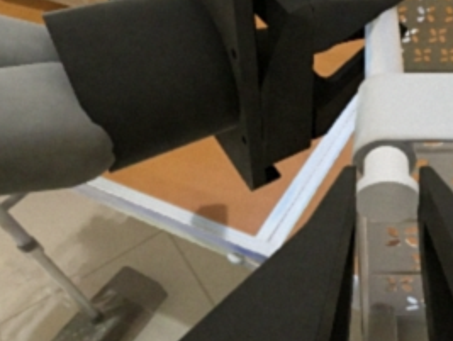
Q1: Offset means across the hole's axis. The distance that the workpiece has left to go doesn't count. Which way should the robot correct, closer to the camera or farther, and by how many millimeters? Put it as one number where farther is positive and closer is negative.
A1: +2 mm
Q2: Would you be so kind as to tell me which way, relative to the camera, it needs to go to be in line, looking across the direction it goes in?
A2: Away from the camera
